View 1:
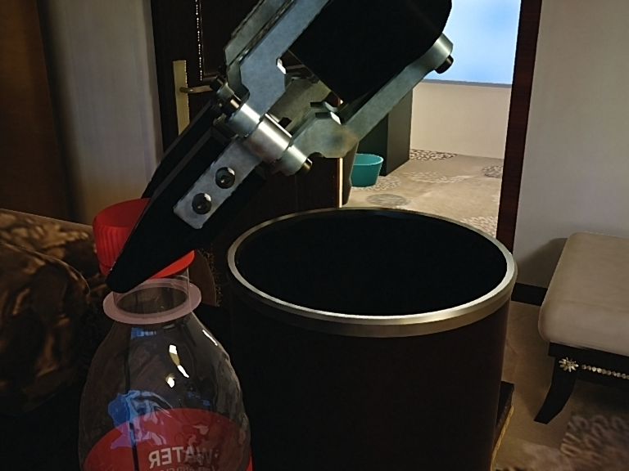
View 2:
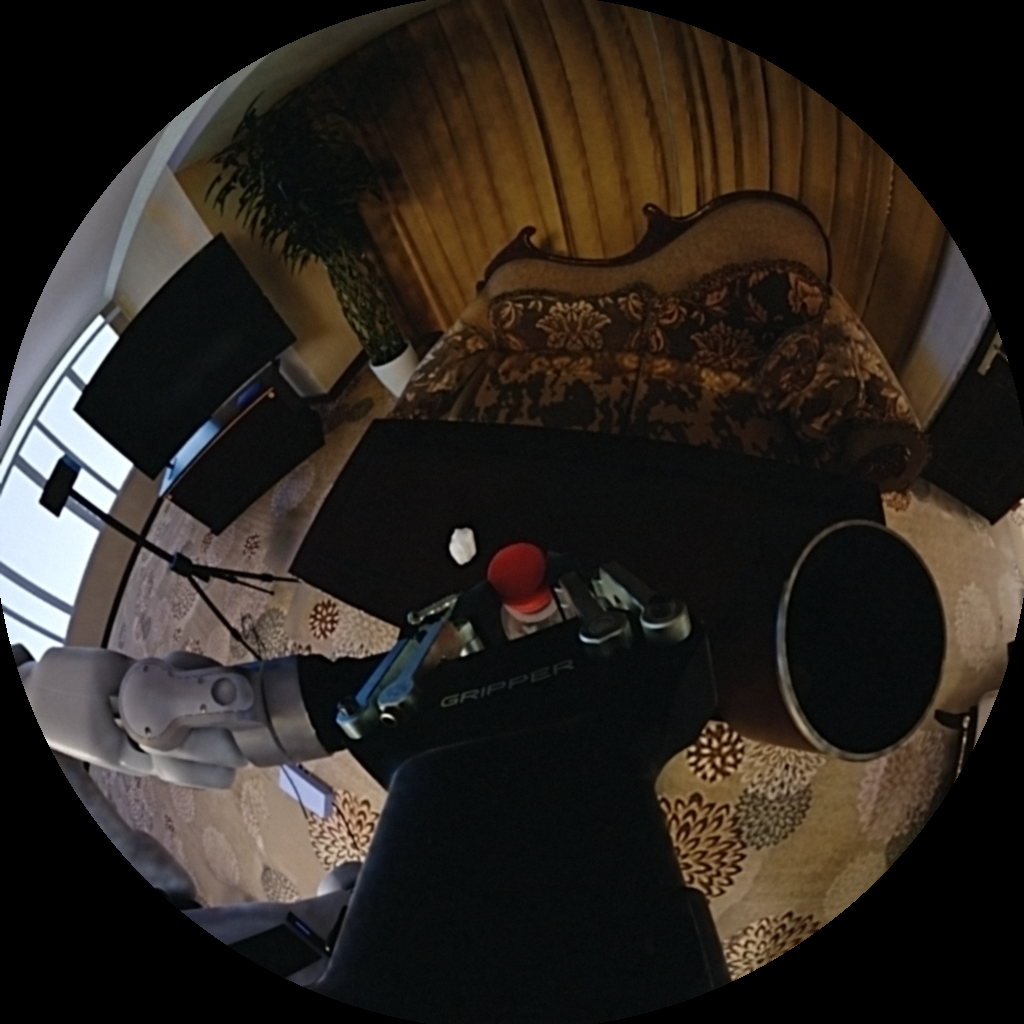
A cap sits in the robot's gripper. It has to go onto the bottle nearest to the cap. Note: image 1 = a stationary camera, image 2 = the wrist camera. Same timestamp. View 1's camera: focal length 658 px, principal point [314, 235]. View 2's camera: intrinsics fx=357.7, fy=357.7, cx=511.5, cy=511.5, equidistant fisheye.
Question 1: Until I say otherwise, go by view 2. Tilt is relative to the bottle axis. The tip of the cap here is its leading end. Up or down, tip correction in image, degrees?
Up 3°
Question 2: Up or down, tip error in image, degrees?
Down 3°
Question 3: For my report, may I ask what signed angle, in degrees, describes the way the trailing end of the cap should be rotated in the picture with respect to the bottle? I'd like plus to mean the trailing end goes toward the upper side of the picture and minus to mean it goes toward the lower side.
-3°
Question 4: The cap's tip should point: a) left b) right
a
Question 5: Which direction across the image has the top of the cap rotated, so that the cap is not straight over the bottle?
Left
